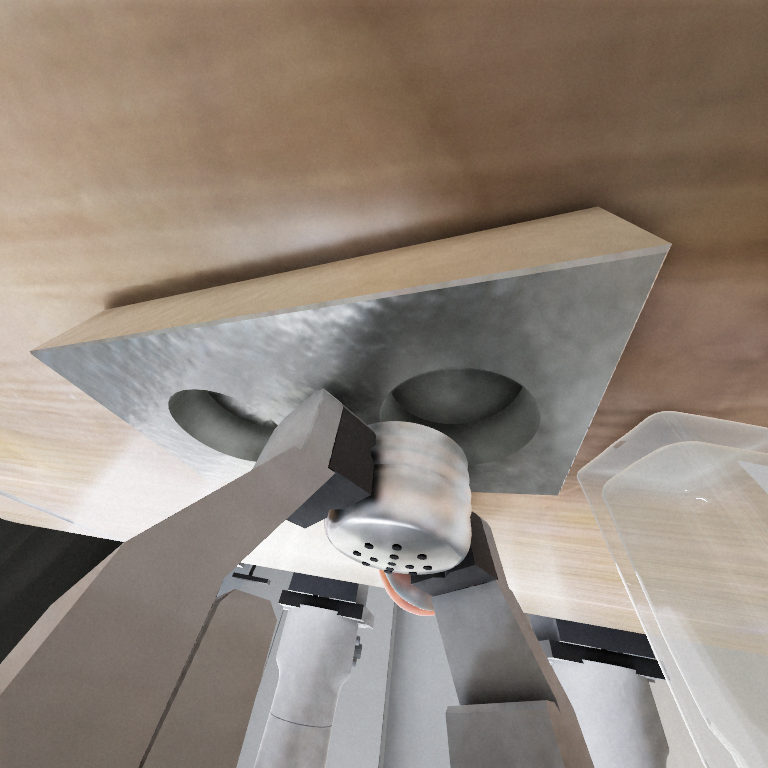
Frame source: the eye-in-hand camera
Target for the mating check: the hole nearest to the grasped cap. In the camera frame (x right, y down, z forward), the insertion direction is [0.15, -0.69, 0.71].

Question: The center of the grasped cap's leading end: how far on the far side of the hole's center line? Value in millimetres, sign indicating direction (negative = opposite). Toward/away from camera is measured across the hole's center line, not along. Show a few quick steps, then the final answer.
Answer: Leading end at (402, 464), hole at (454, 426)
Gap along the axis ≈ 2.2 mm
Pushed straight in, it lands at (403, 457)
Its miss has a component of 34.7 px away from the camera
Scale that way ≈ 2.34 px/mm
Offset = 34.7 / 2.34 = 14.8 mm
Answer: 14.8
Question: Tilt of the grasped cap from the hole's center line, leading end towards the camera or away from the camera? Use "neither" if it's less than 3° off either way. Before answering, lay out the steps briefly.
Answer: If it were straight, the grasped cap would be seen about 61° from end-on
It's seen about 56° from end-on
Its rear end leans 61 - 56 = 5° towards the camera, so its leading end points away from the camera
Answer: Away
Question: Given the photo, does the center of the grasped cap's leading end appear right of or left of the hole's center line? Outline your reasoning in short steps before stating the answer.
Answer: Leading end at (402, 464), hole at (454, 426)
Gap along the axis ≈ 2.2 mm
Pushed straight in, it lands at (403, 457)
Its miss has a component of 49.8 px left
Scale that way ≈ 4.17 px/mm
Offset = 49.8 / 4.17 = 11.9 mm
Answer: Left
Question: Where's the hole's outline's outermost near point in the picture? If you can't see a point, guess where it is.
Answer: (463, 367)
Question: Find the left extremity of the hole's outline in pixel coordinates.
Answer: (379, 421)
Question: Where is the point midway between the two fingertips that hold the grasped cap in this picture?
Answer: (394, 470)
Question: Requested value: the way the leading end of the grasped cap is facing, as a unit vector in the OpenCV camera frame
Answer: [0.14, -0.63, 0.77]
